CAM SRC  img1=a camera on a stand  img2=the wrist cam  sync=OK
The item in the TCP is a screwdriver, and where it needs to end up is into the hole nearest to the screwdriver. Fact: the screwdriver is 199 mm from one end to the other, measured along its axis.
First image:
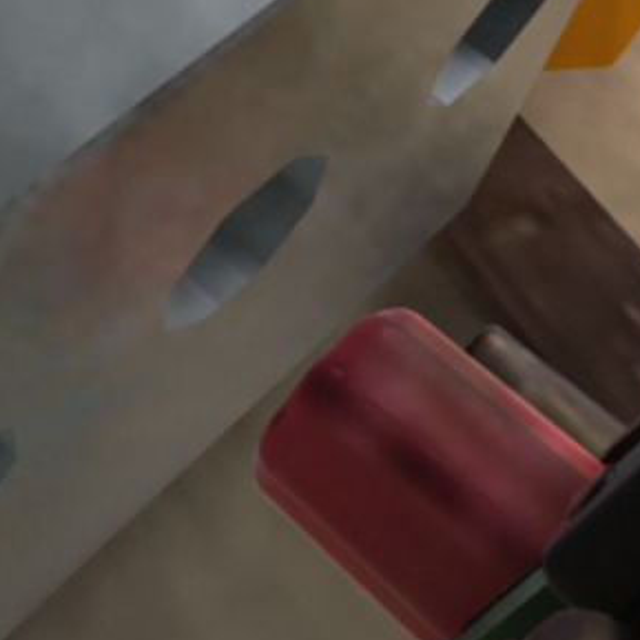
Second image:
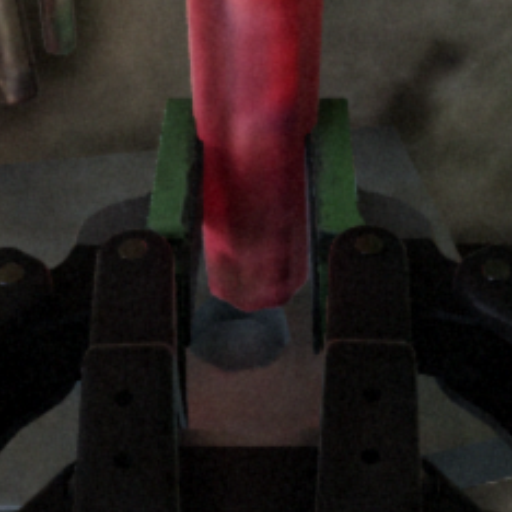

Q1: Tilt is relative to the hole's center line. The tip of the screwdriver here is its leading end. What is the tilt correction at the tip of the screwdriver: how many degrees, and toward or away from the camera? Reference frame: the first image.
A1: 2.2° toward the camera
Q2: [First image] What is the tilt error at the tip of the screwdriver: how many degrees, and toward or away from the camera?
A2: 2.2° away from the camera
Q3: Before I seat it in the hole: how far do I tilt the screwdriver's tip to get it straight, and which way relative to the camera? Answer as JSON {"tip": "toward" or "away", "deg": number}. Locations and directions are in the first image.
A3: {"tip": "toward", "deg": 2.2}
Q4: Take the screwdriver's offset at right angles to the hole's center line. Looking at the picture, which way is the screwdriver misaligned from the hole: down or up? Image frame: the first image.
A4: Down
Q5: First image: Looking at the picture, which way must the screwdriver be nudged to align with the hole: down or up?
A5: Up
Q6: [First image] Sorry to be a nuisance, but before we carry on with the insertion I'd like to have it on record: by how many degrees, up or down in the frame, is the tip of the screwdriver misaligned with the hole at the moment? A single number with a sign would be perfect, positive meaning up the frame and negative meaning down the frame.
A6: -2.3°
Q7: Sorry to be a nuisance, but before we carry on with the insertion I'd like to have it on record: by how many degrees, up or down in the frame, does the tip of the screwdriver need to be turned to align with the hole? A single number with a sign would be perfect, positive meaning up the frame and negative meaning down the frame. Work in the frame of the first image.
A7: +2.3°
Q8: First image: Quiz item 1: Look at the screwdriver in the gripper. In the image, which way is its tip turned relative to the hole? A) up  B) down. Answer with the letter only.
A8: B
